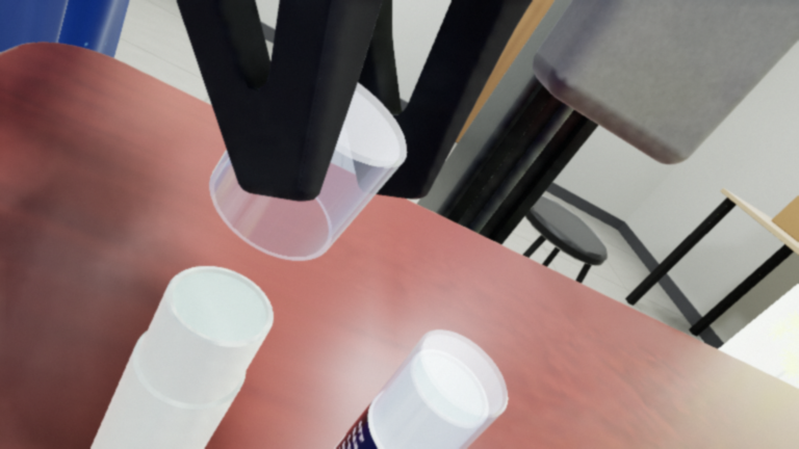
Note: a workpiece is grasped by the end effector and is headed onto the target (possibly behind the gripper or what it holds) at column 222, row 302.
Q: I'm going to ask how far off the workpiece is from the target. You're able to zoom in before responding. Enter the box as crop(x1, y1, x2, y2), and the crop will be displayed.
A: crop(90, 90, 390, 390)
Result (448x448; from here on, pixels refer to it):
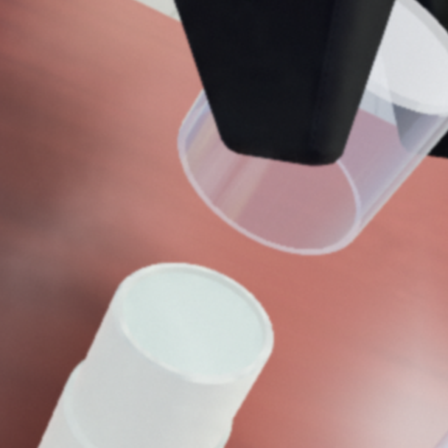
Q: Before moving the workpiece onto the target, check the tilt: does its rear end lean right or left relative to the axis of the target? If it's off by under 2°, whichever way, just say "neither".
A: Right
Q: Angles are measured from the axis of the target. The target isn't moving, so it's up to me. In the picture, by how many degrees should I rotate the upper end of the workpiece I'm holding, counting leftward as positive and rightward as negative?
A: 7°
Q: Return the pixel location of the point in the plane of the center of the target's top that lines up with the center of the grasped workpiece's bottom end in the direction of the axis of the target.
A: (200, 319)
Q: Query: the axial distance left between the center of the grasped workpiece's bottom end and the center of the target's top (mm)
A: 26 mm
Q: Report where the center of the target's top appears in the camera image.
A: (197, 317)
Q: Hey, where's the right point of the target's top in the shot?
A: (272, 350)
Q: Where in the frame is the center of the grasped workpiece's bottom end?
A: (276, 174)
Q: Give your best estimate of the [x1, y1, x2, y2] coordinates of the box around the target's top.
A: [113, 261, 274, 381]
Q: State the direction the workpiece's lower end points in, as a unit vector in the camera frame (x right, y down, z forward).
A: [-0.59, 0.63, 0.50]
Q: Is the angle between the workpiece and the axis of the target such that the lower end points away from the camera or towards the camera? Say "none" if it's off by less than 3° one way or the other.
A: Away
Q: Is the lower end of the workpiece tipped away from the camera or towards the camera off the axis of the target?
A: Away
